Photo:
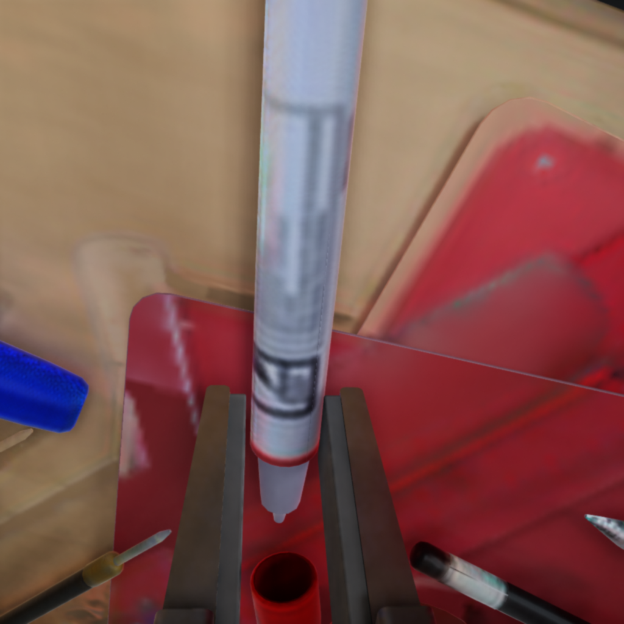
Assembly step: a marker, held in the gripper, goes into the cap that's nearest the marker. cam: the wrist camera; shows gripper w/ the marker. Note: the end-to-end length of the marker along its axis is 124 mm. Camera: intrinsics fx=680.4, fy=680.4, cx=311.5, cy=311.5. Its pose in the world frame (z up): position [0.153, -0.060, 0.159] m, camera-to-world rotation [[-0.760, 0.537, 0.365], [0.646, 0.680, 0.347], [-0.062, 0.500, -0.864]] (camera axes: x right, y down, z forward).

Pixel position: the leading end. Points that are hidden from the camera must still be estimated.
(278, 518)
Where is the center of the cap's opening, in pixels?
(283, 577)
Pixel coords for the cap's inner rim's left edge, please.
(254, 581)
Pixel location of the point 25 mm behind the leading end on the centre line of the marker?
(285, 439)
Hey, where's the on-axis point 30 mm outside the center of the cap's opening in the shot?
(272, 481)
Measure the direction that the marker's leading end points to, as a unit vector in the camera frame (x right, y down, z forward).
[-0.09, 0.83, 0.55]
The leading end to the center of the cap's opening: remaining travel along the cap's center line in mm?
15.9 mm
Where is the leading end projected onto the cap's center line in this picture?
(278, 528)
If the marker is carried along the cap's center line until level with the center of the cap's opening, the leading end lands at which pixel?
(284, 566)
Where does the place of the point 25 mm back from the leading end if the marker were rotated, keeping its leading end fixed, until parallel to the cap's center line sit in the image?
(269, 433)
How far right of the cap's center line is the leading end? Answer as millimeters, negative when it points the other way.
0.4
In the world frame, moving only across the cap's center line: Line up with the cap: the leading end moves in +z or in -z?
+z
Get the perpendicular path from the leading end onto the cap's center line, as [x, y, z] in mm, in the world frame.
[-0.2, 0.1, 2.9]
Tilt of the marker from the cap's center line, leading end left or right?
left
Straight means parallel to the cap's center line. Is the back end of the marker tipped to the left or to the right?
right
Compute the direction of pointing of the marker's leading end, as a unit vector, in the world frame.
[0.71, 0.70, -0.05]
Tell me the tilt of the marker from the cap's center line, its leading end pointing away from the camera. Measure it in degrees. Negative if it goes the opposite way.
6
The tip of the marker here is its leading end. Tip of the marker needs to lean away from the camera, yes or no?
No
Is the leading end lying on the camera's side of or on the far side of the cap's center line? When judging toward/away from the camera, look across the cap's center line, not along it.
far side
